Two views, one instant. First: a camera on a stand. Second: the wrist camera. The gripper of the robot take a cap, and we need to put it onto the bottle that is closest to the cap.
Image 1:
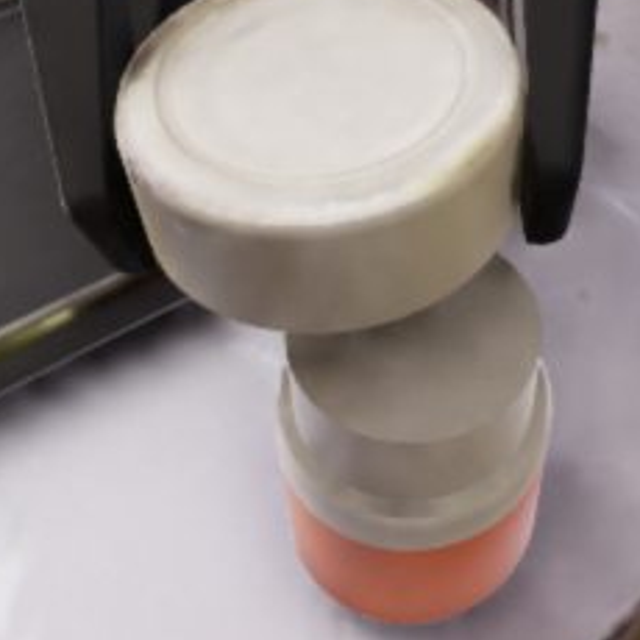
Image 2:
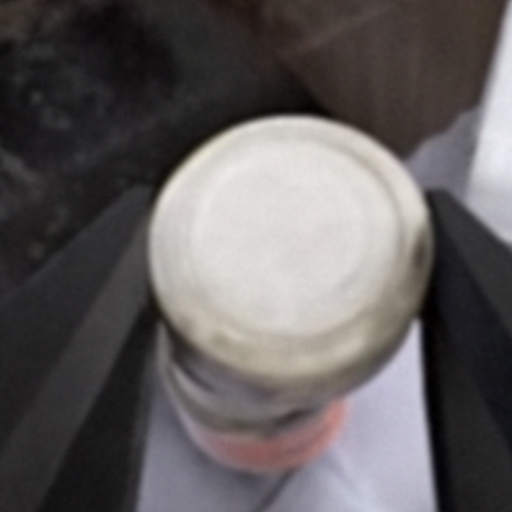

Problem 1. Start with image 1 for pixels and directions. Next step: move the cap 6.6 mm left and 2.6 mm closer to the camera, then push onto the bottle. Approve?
Not yet. That move goes the wrong way. Tilt the cap's back end 3° right, pivoting on its lower end. Move the cap 6.6 mm right and 2.6 mm closer to the camera. Then push it straight on.
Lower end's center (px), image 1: (336, 183)
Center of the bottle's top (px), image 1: (413, 326)
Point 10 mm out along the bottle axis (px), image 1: (414, 255)
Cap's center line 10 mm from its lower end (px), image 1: (324, 92)
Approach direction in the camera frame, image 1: [-0.05, 0.73, 0.68]
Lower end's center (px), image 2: (289, 282)
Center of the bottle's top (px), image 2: (247, 313)
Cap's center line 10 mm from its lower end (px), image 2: (289, 248)
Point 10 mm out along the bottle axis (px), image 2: (240, 284)
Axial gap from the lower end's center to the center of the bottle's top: 16.5 mm
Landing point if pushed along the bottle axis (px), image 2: (296, 330)
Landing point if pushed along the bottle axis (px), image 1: (342, 306)
